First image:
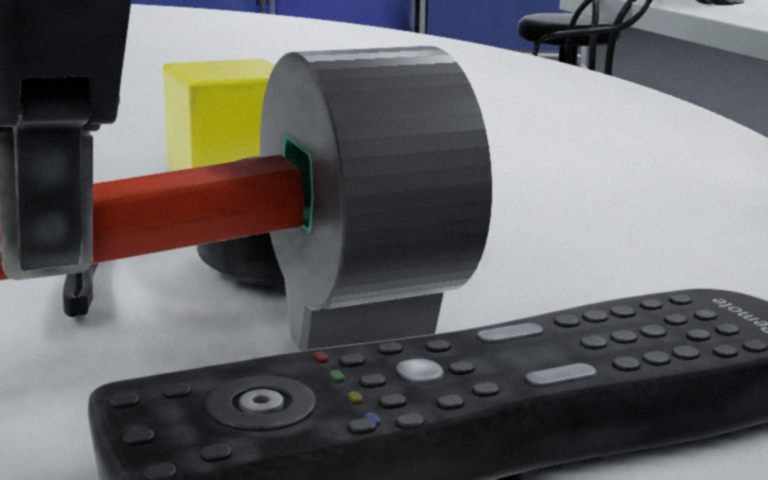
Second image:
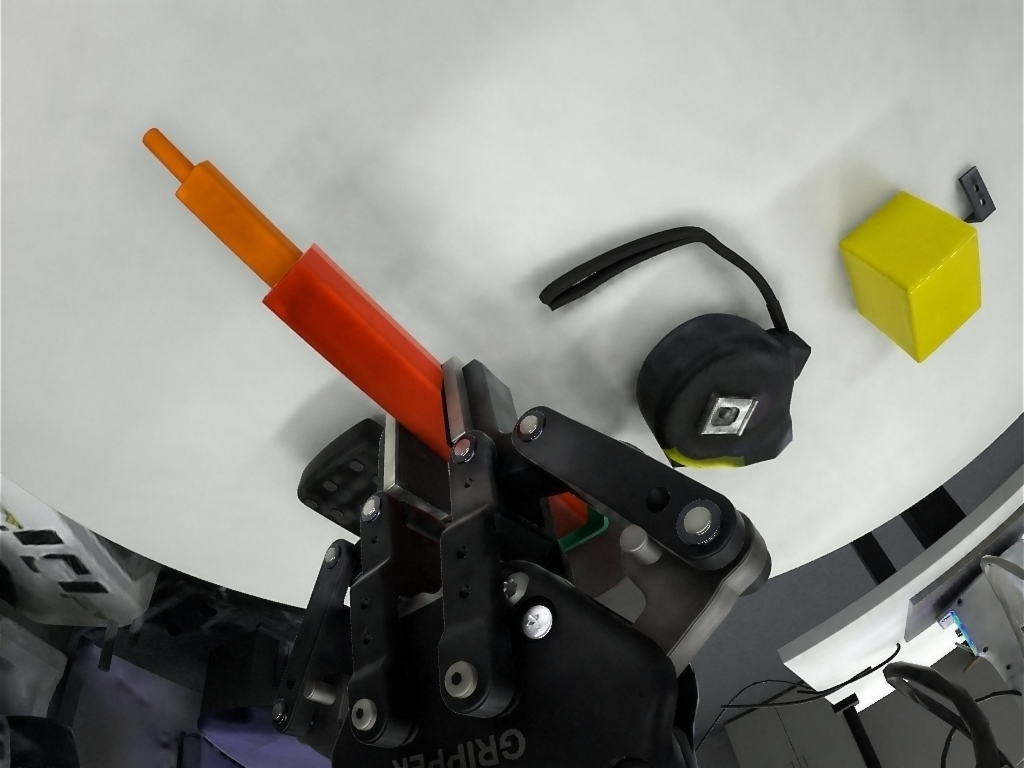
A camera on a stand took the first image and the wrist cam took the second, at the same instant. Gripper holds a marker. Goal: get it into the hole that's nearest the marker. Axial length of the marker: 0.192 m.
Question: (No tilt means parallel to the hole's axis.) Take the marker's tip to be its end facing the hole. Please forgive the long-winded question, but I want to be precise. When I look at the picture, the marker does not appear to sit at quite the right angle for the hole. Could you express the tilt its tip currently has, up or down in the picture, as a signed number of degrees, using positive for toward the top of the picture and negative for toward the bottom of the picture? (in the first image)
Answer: +3.8°
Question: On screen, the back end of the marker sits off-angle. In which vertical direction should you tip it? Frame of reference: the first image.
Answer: Up
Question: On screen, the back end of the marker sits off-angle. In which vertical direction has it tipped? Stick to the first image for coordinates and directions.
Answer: Down
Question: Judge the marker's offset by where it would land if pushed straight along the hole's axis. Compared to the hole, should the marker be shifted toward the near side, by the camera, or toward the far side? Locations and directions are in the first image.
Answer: Toward the far side, 2.4 mm.
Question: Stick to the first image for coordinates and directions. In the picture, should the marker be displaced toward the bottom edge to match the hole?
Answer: No
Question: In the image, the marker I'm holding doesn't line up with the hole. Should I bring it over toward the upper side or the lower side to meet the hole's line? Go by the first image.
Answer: upper
